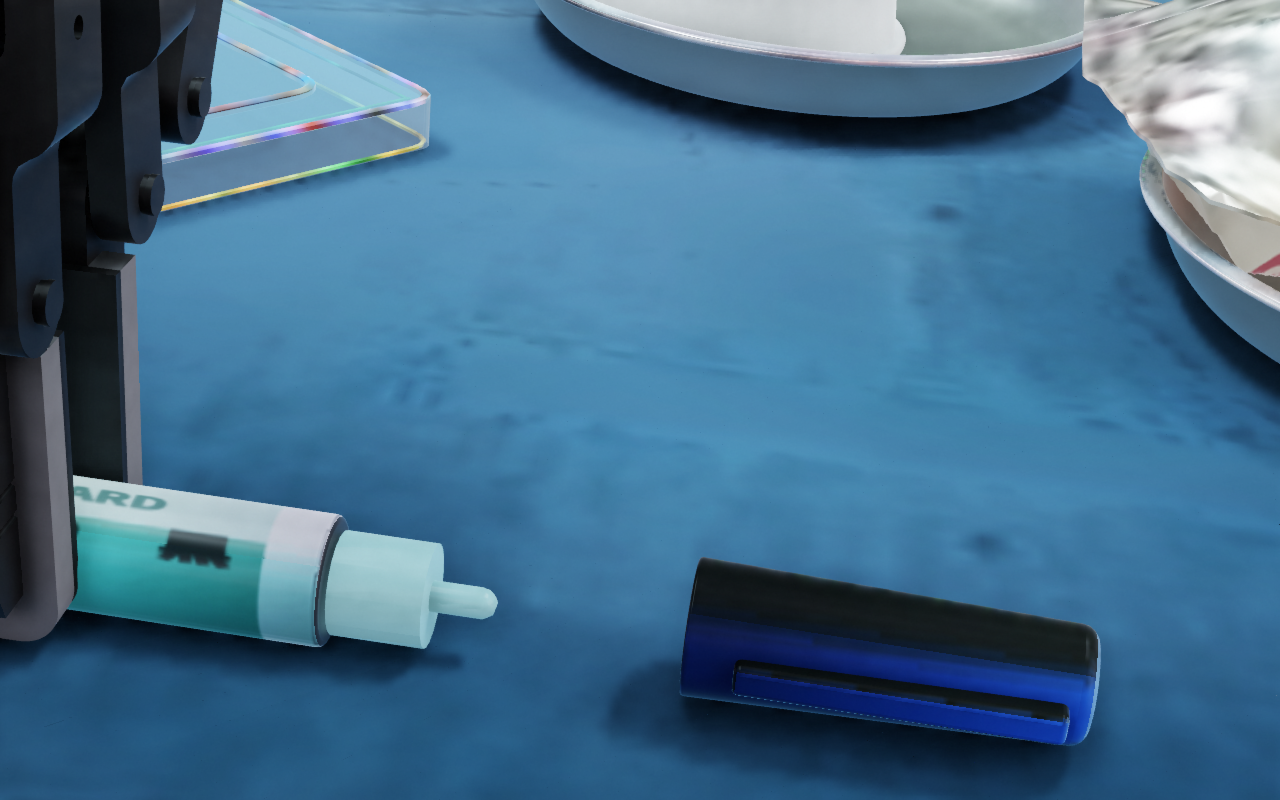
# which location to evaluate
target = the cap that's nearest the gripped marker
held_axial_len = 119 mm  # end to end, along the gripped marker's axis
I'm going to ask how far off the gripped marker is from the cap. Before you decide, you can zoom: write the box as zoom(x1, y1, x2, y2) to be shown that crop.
zoom(180, 100, 880, 800)
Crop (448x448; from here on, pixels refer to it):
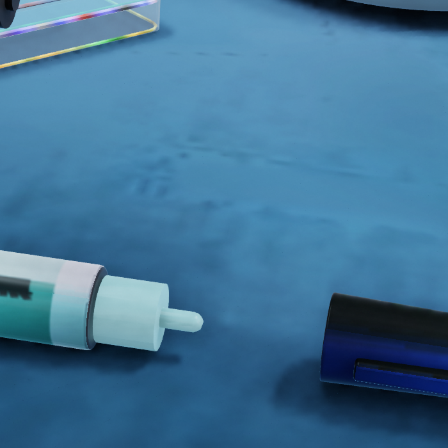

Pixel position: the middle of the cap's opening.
[326, 336]

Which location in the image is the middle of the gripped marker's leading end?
[203, 323]

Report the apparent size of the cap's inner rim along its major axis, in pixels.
76 px

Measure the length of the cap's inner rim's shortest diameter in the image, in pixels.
4 px

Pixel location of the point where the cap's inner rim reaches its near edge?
[324, 335]

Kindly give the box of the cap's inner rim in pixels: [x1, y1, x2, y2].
[320, 298, 332, 373]

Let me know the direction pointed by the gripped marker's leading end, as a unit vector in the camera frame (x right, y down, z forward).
[0.99, 0.14, -0.09]

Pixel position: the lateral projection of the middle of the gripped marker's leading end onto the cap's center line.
[203, 317]

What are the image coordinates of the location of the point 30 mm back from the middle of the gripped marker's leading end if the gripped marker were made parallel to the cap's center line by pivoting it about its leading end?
[45, 299]

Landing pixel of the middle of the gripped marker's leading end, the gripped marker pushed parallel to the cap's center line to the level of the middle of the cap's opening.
[326, 342]

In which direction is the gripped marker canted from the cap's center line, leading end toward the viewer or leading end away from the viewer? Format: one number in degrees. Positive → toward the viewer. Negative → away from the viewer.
0

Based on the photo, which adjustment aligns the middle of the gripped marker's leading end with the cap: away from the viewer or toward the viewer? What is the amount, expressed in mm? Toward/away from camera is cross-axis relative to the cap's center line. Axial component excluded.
Hard to tell from this view: probably between 13 mm toward and 1 mm away. A closer look or another angle would help.

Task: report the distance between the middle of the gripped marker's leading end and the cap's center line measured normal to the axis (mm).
2 mm
